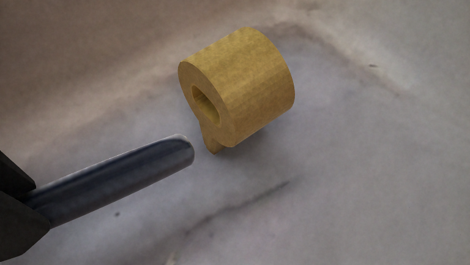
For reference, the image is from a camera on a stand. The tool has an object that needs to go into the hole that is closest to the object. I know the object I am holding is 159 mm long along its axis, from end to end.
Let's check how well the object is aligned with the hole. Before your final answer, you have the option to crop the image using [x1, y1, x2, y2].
[70, 10, 320, 260]
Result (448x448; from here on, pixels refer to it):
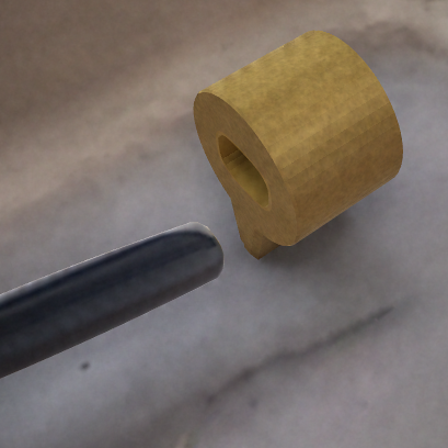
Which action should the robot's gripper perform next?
Tilt the object's back end 9° down in the image, pivoting on its leading end. Move the object 9.8 mm up in the image and 3.5 mm away from the camera. Then guide it straight in.
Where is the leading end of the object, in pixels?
(218, 244)
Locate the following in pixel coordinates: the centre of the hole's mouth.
(243, 171)
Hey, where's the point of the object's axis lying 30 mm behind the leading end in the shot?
(73, 305)
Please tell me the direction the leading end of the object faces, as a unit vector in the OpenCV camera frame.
[0.86, -0.37, 0.35]
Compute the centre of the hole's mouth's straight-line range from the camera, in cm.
16.6 cm
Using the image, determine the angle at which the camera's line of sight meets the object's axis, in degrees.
75°
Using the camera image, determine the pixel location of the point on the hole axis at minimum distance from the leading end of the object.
(188, 204)
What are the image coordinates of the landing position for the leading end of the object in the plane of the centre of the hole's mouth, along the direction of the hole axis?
(273, 208)
